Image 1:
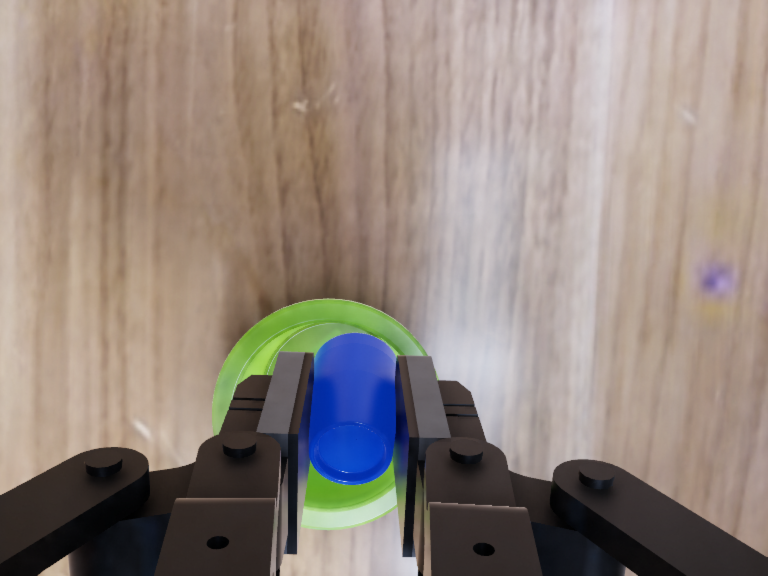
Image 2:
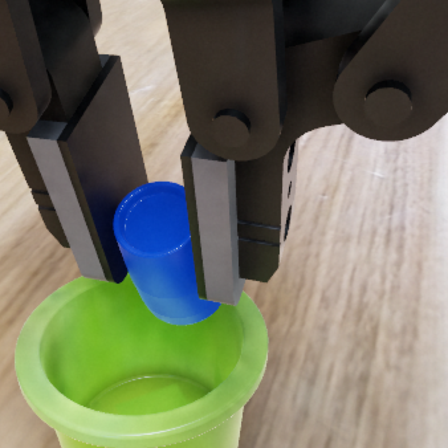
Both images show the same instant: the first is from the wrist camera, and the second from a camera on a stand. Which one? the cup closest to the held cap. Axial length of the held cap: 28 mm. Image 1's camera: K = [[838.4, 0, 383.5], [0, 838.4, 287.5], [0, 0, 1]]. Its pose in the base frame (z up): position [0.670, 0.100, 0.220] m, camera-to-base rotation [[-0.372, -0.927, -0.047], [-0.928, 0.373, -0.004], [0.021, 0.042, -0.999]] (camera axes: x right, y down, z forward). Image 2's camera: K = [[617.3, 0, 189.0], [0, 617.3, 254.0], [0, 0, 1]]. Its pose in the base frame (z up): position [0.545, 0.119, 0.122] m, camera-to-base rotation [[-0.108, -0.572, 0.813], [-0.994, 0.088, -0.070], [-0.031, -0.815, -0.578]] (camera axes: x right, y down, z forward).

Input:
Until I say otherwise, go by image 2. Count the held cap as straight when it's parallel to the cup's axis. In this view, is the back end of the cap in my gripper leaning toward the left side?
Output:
Yes
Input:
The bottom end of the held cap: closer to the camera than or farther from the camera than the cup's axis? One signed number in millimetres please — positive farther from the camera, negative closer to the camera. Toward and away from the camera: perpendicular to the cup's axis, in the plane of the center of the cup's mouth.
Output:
8.5
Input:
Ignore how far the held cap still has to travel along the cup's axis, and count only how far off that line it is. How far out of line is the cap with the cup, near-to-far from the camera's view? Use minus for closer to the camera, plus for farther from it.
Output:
+8.5 mm
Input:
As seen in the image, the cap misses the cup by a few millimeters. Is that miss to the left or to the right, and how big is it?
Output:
To the right, 9.7 mm
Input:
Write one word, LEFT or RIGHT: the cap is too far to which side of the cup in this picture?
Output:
RIGHT
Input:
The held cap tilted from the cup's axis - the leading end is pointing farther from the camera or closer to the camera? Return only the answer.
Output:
farther
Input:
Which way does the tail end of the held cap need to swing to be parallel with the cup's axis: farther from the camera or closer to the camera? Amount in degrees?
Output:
farther, 25.4°
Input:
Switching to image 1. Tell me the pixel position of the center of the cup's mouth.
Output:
(328, 415)
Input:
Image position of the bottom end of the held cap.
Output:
(355, 368)
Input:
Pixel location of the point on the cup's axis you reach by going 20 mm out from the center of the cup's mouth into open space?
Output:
(323, 435)
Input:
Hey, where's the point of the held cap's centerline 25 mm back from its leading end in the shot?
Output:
(351, 444)
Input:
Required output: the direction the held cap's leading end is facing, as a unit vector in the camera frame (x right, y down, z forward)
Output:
[0.01, -0.50, 0.87]
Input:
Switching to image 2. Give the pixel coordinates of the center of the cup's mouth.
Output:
(142, 333)
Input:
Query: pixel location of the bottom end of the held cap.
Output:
(185, 285)
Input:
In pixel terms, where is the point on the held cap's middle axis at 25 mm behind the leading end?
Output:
(159, 225)
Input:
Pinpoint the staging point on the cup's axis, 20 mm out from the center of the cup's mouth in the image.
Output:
(133, 254)
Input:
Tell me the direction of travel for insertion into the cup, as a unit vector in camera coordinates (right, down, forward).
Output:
[0.03, 0.82, 0.58]
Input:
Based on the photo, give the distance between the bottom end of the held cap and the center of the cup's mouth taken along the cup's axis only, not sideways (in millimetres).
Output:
5.1 mm
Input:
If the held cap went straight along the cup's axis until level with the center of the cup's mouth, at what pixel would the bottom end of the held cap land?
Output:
(186, 303)
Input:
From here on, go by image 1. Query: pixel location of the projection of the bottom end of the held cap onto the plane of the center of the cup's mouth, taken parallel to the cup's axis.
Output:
(356, 364)
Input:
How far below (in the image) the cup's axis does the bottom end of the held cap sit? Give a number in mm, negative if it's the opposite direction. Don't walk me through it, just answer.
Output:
-11.3
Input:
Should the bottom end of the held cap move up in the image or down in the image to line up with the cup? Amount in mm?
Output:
down, 11.3 mm
